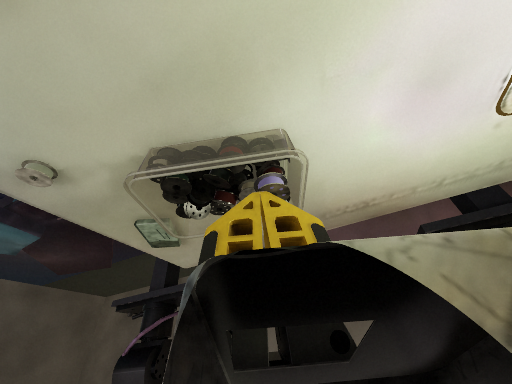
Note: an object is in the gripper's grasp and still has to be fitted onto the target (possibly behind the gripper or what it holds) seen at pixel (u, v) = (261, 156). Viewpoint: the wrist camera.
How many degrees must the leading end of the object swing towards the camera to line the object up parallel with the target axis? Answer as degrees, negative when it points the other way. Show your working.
If it were straight, the object would be seen about 50° from end-on
It's seen about 49° from end-on
Its tail end leans 50 - 49 = 1° towards the camera, so its leading end points away from the camera
Answer: 1
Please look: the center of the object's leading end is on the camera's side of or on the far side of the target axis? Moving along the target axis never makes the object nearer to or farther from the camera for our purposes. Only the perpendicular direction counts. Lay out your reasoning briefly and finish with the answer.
Leading end at (270, 184), target at (261, 156)
Gap along the axis ≈ 33.8 mm
Pushed straight on, it lands at (264, 148)
Its miss has a component of 6.8 px towards the camera
Scale that way ≈ 1.05 px/mm
Offset = 6.8 / 1.05 = 6.5 mm
Answer: Camera's side
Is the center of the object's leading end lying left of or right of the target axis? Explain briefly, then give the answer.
Leading end at (270, 184), target at (261, 156)
Gap along the axis ≈ 33.8 mm
Pushed straight on, it lands at (264, 148)
Its miss has a component of 3.6 px right
Scale that way ≈ 1.37 px/mm
Offset = 3.6 / 1.37 = 2.6 mm
Answer: Right
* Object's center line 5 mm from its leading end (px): (271, 190)
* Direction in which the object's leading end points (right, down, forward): [-0.10, -0.77, 0.63]
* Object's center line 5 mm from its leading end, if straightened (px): (271, 190)
